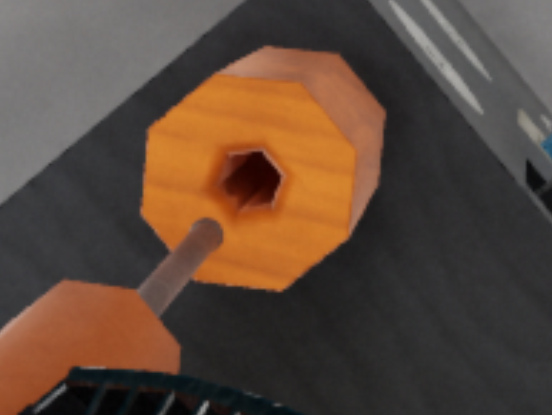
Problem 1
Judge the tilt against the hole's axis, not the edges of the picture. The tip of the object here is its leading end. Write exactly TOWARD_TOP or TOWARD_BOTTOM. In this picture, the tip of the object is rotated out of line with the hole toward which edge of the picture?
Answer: TOWARD_TOP

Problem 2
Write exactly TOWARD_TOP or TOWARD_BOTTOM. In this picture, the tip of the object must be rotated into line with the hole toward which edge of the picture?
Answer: TOWARD_BOTTOM

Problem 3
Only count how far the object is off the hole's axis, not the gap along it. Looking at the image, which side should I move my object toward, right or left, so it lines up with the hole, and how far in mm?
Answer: Right, 3.0 mm

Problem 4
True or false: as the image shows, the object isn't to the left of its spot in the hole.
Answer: False

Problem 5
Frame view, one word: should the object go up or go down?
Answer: up

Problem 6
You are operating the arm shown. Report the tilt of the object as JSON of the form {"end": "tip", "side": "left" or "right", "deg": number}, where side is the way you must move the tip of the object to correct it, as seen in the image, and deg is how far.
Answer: {"end": "tip", "side": "left", "deg": 3}

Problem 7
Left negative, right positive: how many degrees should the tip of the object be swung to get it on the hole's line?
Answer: -3°

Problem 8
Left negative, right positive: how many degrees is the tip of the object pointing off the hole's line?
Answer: 3°
